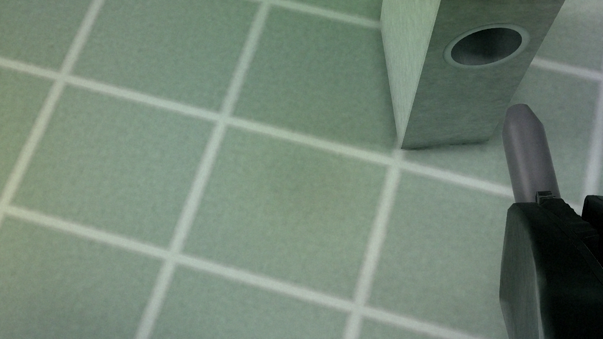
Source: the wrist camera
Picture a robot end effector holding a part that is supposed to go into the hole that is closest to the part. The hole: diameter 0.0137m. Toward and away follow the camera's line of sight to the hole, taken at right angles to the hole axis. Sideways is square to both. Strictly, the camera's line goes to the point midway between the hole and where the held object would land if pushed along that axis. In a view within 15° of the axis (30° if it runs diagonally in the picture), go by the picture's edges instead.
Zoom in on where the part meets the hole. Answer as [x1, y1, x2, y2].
[343, 10, 603, 270]
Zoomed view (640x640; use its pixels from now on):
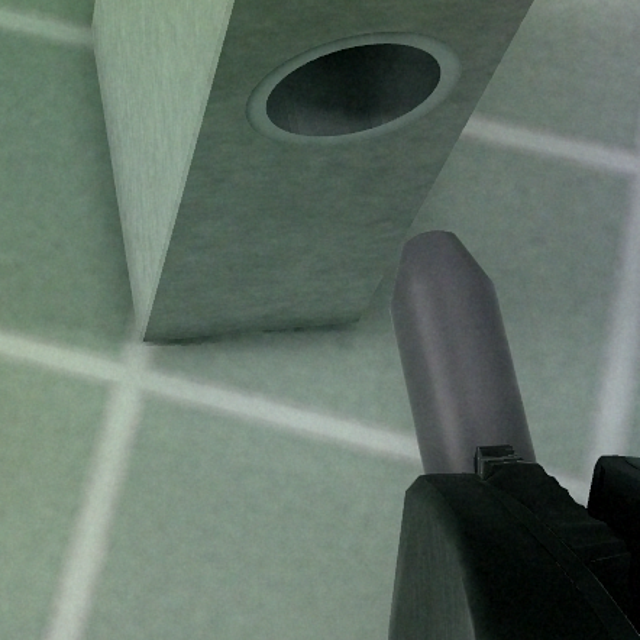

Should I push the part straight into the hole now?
No. Move the part 3.2 mm left and 3.4 mm closer to the camera. Then slide it straight in.
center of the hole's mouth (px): (352, 92)
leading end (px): (428, 240)
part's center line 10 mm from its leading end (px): (455, 357)
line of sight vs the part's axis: 67°
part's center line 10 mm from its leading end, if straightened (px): (455, 357)
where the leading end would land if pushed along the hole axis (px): (397, 102)
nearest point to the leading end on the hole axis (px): (383, 232)
